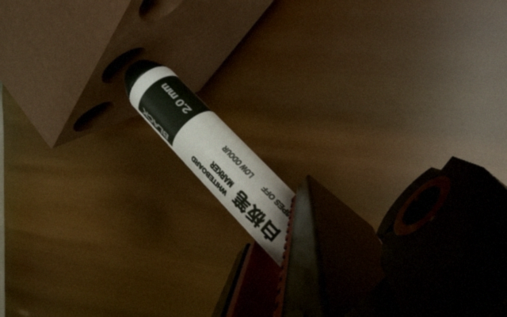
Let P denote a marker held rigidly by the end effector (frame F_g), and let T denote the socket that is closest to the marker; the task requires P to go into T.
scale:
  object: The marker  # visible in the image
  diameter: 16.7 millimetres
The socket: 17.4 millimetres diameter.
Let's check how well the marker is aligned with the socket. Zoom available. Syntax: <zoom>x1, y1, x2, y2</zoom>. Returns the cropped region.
<zoom>40, 0, 290, 250</zoom>
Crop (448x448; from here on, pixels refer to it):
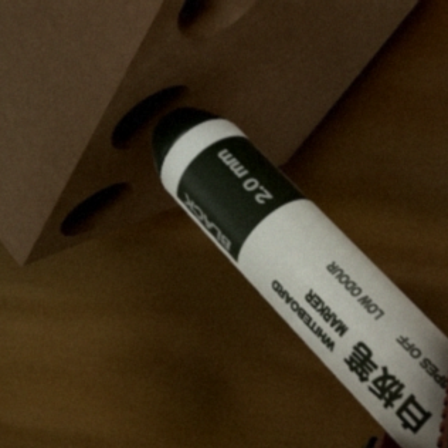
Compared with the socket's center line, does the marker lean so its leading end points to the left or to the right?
left
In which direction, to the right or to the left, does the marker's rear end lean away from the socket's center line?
right
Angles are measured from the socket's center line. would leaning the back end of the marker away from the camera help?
yes
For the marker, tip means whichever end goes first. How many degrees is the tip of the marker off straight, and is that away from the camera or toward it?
16°, away from the camera
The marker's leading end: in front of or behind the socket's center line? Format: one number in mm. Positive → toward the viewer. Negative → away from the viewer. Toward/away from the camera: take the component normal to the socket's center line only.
-0.2
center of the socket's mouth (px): (153, 118)
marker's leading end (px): (174, 129)
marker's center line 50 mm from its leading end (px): (356, 321)
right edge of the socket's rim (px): (192, 90)
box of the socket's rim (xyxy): [111, 85, 193, 149]
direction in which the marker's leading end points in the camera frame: [-0.67, -0.67, 0.32]
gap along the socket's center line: 3.9 mm
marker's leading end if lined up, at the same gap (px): (166, 135)
